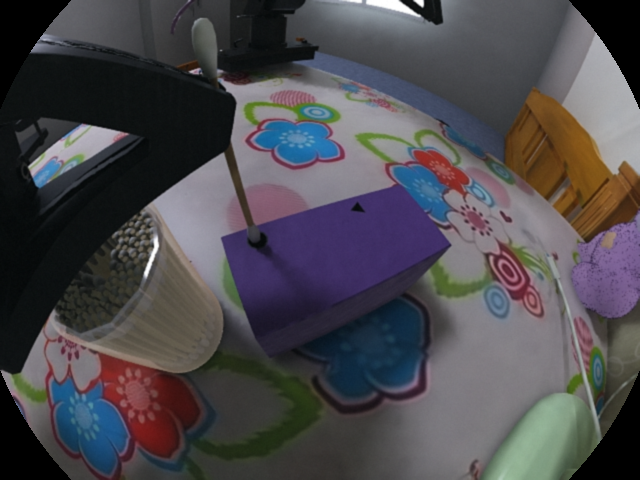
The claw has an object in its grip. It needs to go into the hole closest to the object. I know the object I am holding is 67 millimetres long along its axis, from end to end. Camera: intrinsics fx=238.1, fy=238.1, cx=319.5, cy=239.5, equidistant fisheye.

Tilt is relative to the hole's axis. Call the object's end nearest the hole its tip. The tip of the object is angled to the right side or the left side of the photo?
It is angled to the right side.

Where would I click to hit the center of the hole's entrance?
(257, 239)

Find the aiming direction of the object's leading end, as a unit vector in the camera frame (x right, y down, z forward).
[-0.03, 0.54, 0.84]

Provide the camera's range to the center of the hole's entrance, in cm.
8.3 cm

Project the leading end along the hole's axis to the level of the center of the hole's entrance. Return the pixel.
(256, 241)

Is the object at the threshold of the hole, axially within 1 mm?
Yes

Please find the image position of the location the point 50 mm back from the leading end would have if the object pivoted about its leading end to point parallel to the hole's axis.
(238, 95)

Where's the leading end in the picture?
(256, 240)

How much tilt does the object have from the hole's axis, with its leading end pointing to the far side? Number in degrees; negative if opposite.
0

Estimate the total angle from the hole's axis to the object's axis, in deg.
5 deg
